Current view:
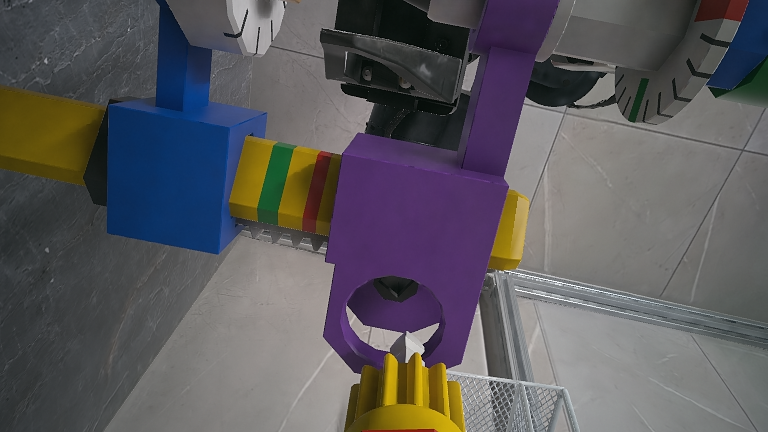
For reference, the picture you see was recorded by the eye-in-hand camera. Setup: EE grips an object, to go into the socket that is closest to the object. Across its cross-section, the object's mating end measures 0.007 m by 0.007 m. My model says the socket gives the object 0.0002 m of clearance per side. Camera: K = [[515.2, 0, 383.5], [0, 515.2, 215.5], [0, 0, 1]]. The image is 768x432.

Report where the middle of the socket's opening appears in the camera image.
[396, 281]

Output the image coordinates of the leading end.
[407, 339]

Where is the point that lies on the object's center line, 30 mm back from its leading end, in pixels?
[405, 419]

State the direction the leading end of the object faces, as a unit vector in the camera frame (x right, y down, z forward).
[0.05, -0.39, 0.92]

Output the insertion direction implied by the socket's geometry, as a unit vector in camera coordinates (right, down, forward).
[0.06, -0.30, 0.95]

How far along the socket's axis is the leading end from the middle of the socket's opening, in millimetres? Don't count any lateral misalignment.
30 mm

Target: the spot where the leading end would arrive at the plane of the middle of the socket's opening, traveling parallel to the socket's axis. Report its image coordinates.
[409, 292]

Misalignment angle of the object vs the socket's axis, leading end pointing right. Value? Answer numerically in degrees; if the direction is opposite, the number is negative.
-1

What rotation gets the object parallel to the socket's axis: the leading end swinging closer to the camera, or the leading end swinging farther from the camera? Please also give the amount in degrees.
farther, 5 degrees

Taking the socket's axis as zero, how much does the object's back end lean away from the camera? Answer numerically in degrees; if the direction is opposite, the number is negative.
5

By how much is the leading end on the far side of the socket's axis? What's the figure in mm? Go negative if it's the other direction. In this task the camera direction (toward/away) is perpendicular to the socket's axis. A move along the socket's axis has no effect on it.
4

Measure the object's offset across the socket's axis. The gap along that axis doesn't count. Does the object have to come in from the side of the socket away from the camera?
Yes
